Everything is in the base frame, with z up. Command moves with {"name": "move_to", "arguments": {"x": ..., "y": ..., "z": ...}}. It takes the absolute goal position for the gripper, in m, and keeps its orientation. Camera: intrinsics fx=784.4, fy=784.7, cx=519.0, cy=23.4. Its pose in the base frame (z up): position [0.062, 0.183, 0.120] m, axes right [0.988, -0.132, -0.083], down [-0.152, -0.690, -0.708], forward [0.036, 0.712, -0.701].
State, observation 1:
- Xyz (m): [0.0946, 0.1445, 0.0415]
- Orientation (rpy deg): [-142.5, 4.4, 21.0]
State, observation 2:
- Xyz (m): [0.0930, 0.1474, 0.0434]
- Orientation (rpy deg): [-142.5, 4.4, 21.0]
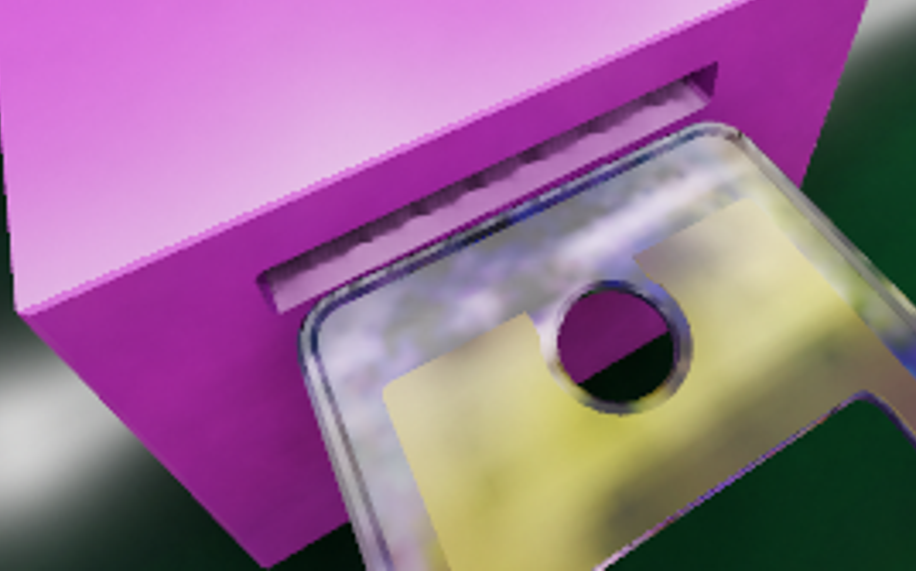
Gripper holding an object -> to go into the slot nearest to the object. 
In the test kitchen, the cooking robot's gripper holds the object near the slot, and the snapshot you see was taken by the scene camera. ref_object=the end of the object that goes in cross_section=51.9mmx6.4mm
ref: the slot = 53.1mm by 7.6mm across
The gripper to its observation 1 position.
{"name": "move_to", "arguments": {"x": 0.0946, "y": 0.1445, "z": 0.0415}}
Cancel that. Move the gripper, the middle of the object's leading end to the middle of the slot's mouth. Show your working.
Now at [0.0930, 0.1474, 0.0434]
Move by [-0.0007, 0.0017, 0.0047]
x: 0.0930 - 0.0007 = 0.0923
y: 0.1474 + 0.0017 = 0.1491
z: 0.0434 + 0.0047 = 0.0481
So: {"name": "move_to", "arguments": {"x": 0.0923, "y": 0.1491, "z": 0.0481}}
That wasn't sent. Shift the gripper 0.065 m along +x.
{"name": "move_to", "arguments": {"x": 0.1580, "y": 0.1474, "z": 0.0434}}
